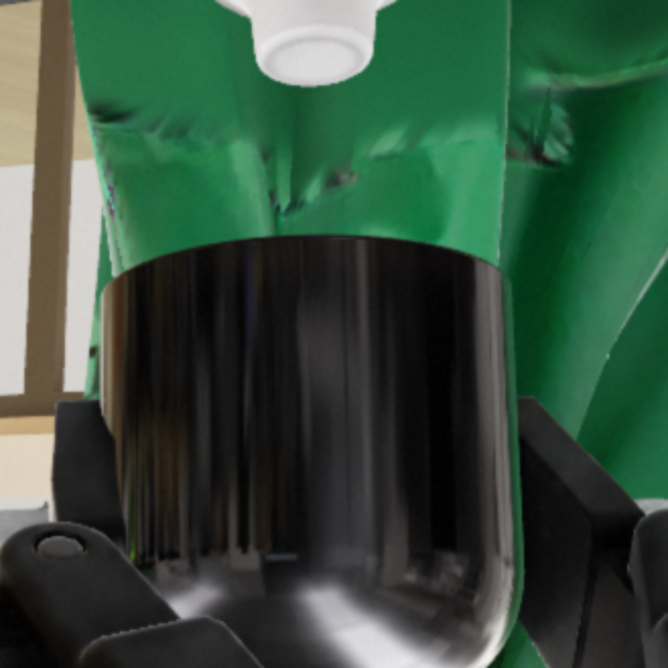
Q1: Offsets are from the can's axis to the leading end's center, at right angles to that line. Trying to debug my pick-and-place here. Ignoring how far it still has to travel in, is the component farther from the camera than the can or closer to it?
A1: Farther

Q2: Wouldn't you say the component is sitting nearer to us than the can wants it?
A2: No

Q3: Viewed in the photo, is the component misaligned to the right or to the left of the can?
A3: Left

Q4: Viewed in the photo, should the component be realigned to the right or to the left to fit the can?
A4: Right

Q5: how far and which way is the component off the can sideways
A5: 2.2 mm left
